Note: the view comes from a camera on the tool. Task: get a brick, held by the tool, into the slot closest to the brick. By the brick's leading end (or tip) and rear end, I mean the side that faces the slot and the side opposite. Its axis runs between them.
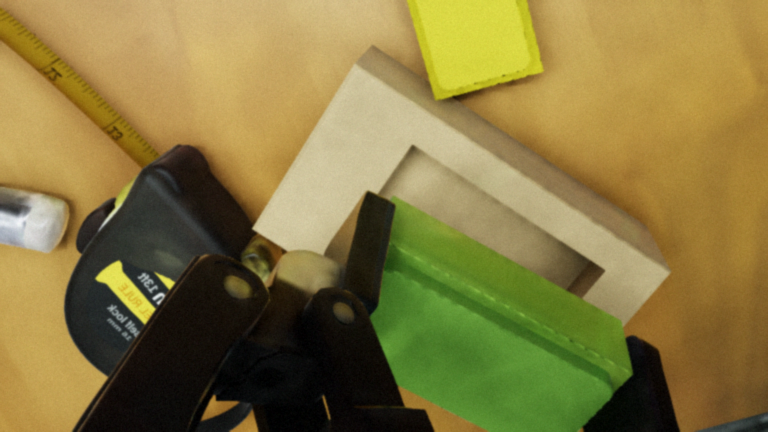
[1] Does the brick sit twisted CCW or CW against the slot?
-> It sits twisted 2° CCW.
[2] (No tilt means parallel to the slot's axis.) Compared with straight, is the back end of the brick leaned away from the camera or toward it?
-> Away from the camera
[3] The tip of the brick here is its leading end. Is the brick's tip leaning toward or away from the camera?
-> It's leaning toward the camera.
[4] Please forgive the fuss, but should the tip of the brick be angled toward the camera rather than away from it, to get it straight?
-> No
